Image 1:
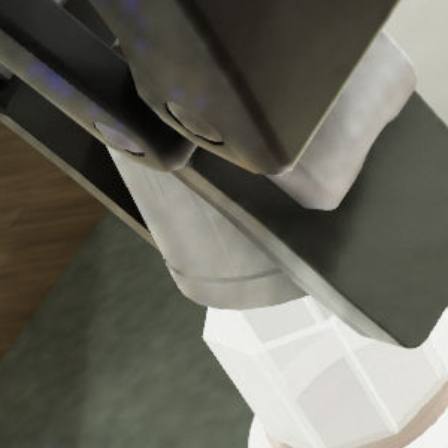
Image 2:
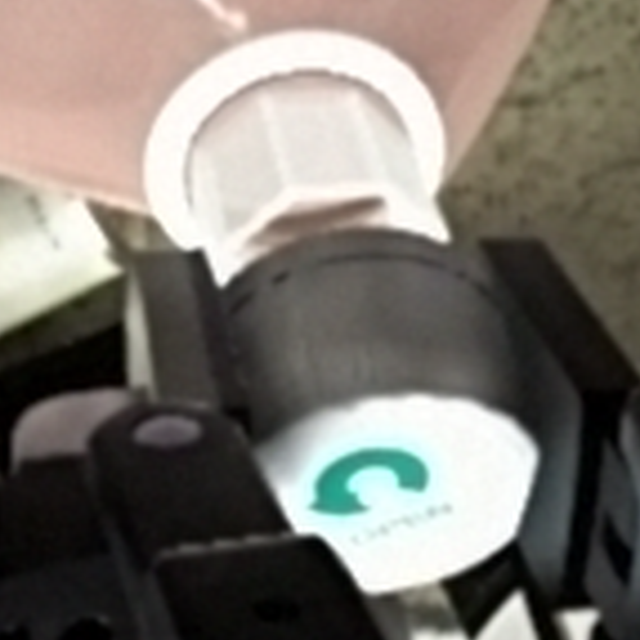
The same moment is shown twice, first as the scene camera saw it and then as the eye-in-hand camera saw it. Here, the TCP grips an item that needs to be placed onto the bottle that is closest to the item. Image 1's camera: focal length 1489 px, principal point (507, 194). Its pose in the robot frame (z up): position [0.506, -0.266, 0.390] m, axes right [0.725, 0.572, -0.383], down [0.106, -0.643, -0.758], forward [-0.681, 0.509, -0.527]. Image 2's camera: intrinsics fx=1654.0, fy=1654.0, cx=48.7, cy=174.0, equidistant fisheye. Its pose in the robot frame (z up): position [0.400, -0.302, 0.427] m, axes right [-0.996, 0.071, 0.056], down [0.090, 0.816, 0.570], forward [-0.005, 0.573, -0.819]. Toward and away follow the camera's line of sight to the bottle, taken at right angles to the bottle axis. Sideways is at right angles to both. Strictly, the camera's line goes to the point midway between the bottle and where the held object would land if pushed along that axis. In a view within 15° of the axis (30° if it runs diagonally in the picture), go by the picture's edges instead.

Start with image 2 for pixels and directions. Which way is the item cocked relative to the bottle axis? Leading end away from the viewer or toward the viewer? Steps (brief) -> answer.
If it were straight, the item would be seen about 43° from end-on
It's seen about 47° from end-on
Its back end leans 47 - 43 = 4° away from the viewer, so its leading end points toward the viewer
Final answer: toward

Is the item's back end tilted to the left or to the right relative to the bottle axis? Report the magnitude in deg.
left, 4°

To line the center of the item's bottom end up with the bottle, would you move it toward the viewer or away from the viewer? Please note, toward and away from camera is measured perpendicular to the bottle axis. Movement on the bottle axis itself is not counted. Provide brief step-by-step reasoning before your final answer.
Image 2: leading end at (348, 340), bottle at (330, 282)
Image 1: leading end at (300, 224), bottle at (297, 276)
Let g be the gap along the axis, d the offset away from image 2's camera, and s the offset to the right in image 2
s ≈ 0.0 mm
In image 2 it looks 6.1 mm out along the axis: 0.65 g + 0.76 d = 6.1
In image 1 it looks 3.5 mm across the axis (right is positive): 0.75 d - 0.67 s = 3.5
Solving: g = 3.9 mm, d = 4.7 mm
Final answer: toward

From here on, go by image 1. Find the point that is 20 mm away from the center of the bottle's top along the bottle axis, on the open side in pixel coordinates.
(213, 143)

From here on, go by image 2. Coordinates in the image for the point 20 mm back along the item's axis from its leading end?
(378, 497)

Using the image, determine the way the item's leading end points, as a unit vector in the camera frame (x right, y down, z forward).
[-0.01, -0.65, 0.76]

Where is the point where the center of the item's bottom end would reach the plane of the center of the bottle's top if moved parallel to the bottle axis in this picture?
(340, 316)

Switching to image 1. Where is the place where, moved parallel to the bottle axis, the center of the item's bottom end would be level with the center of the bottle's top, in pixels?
(315, 249)
